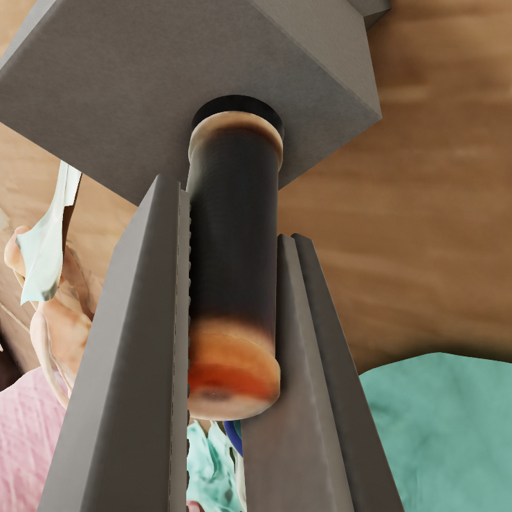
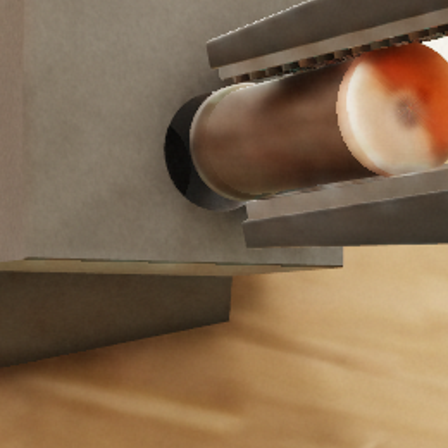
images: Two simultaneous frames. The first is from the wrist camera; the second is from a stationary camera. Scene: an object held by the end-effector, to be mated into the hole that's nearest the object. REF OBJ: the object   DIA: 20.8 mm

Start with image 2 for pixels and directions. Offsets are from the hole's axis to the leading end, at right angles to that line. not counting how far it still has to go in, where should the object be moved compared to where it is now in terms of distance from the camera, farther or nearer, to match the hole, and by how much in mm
nearer, 1.4 mm
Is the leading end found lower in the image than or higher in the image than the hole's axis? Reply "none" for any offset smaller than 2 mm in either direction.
none
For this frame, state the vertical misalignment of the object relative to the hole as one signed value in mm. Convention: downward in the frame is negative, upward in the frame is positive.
+0.6 mm
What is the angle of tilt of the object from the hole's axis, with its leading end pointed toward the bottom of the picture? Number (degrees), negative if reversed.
0
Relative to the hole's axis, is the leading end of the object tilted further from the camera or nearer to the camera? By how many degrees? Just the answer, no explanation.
further, 1°
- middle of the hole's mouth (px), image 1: x=237, y=133
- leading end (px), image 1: x=236, y=146
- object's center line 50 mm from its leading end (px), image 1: x=218, y=344
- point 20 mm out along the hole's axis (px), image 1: x=232, y=193
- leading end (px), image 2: x=240, y=143
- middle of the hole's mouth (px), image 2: x=218, y=151
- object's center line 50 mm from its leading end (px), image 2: x=381, y=114
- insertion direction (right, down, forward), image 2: [-0.37, 0.02, 0.93]
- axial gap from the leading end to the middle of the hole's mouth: 6.5 mm
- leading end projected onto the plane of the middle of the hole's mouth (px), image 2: x=224, y=146
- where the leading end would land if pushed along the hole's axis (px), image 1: x=238, y=127
